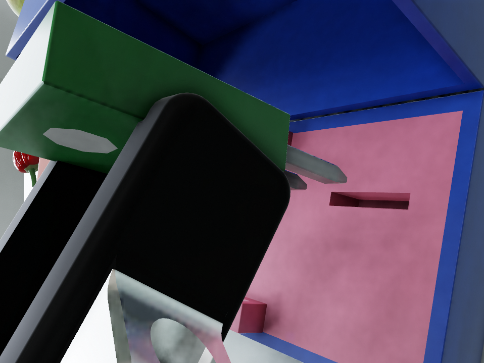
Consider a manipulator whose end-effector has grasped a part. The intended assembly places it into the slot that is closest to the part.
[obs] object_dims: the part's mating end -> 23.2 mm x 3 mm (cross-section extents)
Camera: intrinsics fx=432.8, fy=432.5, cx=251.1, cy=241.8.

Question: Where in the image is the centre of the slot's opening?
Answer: (366, 199)
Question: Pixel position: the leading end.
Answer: (305, 187)
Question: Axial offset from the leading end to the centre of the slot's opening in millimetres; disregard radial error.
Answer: 30 mm
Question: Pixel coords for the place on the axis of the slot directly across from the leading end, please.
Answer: (283, 176)
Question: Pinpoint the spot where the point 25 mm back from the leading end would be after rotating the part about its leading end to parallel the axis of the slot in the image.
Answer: (202, 159)
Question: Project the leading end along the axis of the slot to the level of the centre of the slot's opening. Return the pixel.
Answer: (388, 209)
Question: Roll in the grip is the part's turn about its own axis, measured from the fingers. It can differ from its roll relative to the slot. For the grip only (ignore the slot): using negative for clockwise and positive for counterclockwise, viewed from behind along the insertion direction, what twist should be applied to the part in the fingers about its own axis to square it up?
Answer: -9°
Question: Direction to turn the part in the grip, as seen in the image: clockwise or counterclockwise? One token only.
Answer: clockwise
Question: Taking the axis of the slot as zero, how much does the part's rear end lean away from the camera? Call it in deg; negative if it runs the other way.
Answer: 0
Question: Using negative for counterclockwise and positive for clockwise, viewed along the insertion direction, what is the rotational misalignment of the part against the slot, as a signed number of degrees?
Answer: -8°
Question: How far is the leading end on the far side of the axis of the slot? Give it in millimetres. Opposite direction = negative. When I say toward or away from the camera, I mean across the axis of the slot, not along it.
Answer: -7
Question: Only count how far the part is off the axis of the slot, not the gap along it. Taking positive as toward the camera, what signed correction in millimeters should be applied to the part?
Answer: -7 mm
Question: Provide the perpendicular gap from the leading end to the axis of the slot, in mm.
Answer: 7
